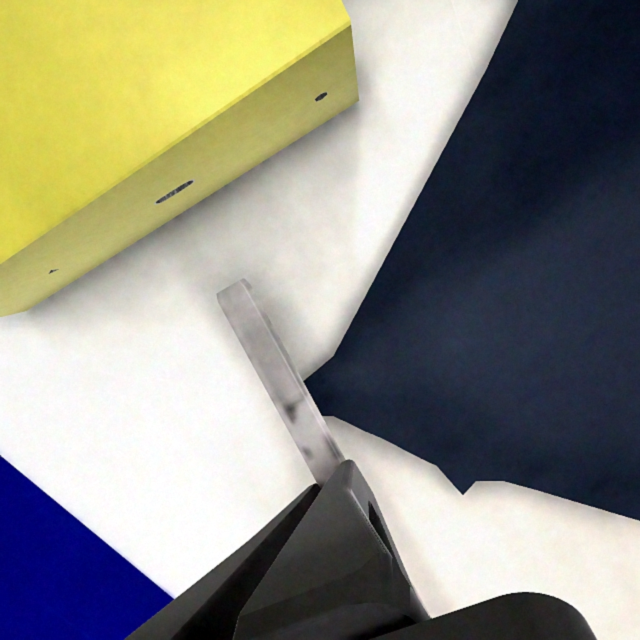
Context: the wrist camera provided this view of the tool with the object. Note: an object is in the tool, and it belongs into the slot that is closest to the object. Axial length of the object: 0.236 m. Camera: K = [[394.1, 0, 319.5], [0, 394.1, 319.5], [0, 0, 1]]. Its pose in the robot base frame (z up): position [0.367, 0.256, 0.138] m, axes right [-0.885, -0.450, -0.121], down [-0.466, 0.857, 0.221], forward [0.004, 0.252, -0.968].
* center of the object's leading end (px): (230, 286)
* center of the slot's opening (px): (174, 192)
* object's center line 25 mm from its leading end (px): (270, 360)
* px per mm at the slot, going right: 3.5
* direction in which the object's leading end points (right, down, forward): [-0.47, -0.88, -0.04]
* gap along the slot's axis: 31.6 mm
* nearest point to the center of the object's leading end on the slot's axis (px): (229, 287)
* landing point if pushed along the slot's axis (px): (173, 188)
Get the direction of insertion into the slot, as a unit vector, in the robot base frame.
[0.82, -0.57, 0.00]
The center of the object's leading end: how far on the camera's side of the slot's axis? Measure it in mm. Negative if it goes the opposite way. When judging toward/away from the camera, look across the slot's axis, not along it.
3.1
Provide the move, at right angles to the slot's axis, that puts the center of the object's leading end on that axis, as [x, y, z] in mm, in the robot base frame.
[0.8, 1.2, -2.8]
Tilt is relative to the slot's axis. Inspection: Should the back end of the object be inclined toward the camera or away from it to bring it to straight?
The back end should be inclined 5° away from the camera.
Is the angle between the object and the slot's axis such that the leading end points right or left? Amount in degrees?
1° right
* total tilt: 5°
